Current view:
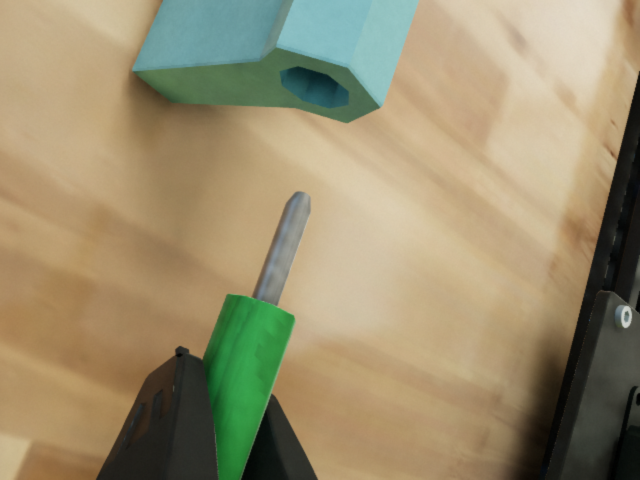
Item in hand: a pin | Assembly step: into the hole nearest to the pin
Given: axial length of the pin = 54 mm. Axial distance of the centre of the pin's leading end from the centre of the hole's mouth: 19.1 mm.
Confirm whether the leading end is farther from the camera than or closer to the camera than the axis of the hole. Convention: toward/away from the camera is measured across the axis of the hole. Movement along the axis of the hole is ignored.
Farther
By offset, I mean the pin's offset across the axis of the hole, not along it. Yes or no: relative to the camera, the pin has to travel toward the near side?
Yes
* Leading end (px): (303, 194)
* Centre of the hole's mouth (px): (314, 88)
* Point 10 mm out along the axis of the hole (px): (297, 134)
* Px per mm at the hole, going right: 5.2
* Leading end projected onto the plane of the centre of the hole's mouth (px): (334, 108)
